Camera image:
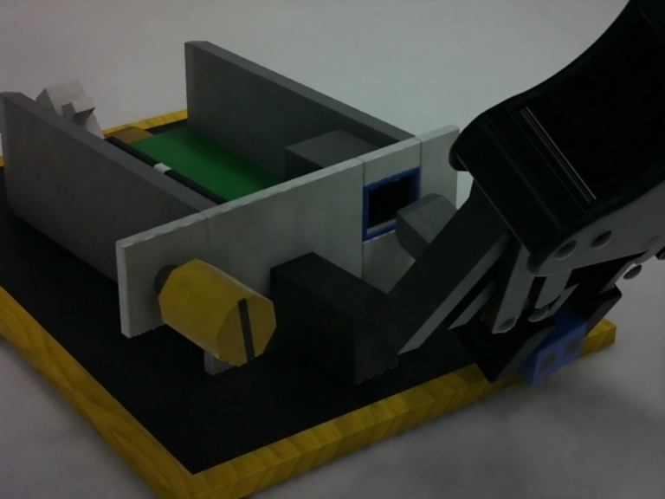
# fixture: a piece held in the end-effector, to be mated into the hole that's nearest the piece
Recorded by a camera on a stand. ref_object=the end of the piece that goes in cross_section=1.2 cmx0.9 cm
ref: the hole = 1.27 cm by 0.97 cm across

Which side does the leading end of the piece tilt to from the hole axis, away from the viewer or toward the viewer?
Toward
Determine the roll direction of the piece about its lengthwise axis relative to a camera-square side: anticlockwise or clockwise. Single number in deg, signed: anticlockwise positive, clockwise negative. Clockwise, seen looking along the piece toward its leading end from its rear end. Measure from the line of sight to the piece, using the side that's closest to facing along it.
-32
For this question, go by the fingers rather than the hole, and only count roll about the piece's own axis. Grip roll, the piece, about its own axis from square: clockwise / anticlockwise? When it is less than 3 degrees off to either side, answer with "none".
Anticlockwise
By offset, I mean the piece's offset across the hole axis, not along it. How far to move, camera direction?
3.0 mm toward the camera.
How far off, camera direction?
3.0 mm too far from the camera.
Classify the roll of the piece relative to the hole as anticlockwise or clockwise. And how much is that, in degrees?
Anticlockwise, 12 degrees
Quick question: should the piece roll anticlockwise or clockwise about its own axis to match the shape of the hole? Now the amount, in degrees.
Clockwise, 12 degrees
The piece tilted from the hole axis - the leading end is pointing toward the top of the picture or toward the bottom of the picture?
Up
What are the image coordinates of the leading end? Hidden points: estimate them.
(412, 211)
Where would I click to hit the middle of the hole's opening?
(391, 204)
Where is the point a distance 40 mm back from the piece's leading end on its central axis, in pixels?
(531, 326)
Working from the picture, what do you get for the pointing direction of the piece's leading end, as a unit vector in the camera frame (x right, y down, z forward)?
[-0.60, -0.62, 0.52]
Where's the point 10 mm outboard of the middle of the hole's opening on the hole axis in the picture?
(422, 219)
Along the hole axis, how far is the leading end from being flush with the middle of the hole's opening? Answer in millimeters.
4.0 mm
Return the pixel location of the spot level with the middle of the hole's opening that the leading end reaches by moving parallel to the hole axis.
(400, 205)
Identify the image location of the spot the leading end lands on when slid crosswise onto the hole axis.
(403, 210)
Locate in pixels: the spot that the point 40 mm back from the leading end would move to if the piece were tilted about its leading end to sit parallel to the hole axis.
(544, 278)
